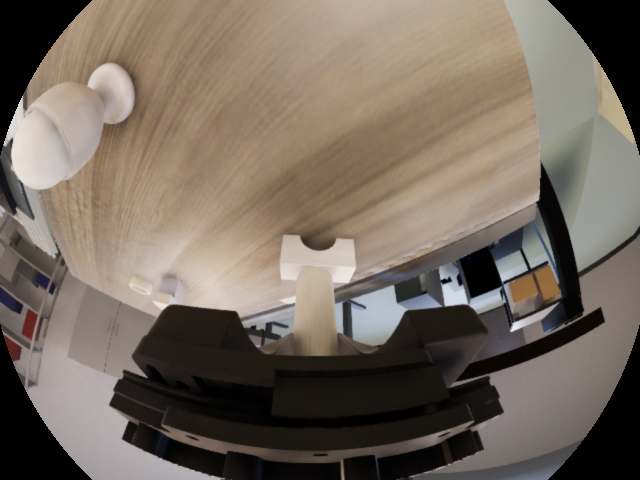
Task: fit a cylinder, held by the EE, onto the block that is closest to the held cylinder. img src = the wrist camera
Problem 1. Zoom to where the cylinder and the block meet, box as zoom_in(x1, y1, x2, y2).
zoom_in(240, 250, 390, 400)
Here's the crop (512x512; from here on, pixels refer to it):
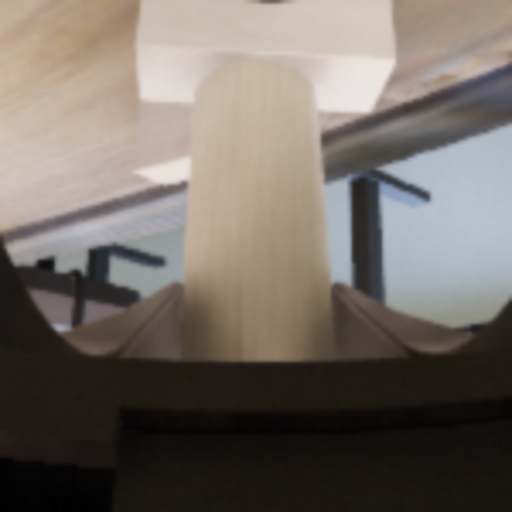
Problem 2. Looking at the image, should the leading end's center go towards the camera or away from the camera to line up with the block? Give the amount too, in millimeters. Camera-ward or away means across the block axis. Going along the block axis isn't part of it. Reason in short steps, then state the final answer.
Leading end at (255, 102), block at (261, 83)
Gap along the axis ≈ 5.2 mm
Pushed straight on, it lands at (255, 83)
Its miss has a component of 0.1 px away from the camera
Scale that way ≈ 1.86 px/mm
Offset = 0.1 / 1.86 = 0.1 mm
=> towards, 0.1 mm
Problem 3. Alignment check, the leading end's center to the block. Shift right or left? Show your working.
Leading end at (255, 102), block at (261, 83)
Gap along the axis ≈ 5.2 mm
Pushed straight on, it lands at (255, 83)
Its miss has a component of 6.3 px left
Scale that way ≈ 4.05 px/mm
Offset = 6.3 / 4.05 = 1.6 mm
=> right
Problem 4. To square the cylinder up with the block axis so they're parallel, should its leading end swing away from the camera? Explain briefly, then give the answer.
If it were straight, the cylinder would be seen about 64° from end-on
It's seen about 48° from end-on
Its rear end leans 64 - 48 = 16° towards the camera, so its leading end points away from the camera
=> no
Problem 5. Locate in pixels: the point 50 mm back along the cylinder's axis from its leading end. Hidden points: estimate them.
(256, 283)
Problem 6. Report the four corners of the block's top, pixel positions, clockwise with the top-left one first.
(133, 45), (398, 60), (371, 114), (139, 101)
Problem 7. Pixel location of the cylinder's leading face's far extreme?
(254, 140)
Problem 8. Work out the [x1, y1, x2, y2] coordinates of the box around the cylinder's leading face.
[193, 59, 316, 140]
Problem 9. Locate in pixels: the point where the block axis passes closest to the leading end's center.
(261, 102)
